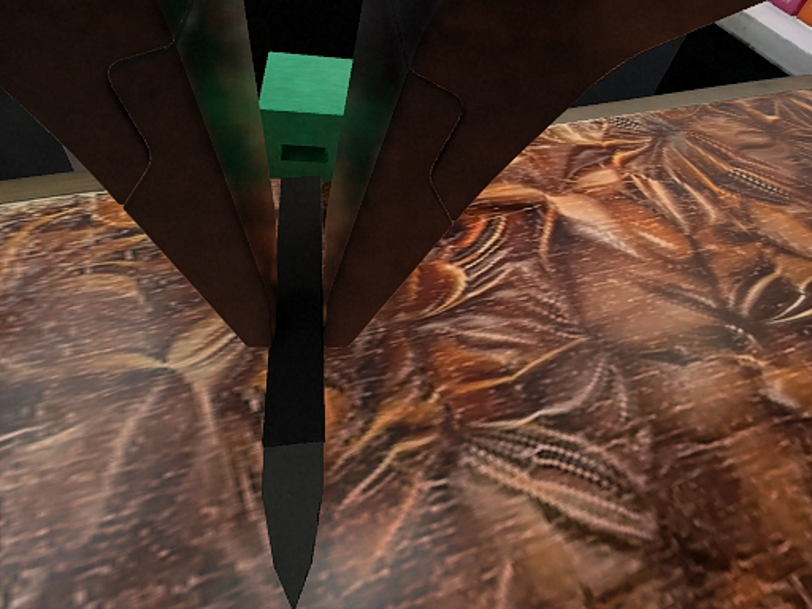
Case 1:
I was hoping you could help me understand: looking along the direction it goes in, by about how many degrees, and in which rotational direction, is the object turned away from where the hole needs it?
9° counterclockwise

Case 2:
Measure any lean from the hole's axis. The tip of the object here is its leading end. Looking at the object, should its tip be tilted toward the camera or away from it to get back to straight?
away

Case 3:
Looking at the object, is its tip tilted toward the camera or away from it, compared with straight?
toward

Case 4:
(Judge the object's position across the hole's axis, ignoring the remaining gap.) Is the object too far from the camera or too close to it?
Too far from the camera, by 3 mm.

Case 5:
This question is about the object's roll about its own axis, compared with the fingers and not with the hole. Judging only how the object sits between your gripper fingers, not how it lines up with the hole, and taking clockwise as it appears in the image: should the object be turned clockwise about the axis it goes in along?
Yes

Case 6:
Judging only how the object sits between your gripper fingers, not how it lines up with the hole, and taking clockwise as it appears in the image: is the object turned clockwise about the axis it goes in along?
No
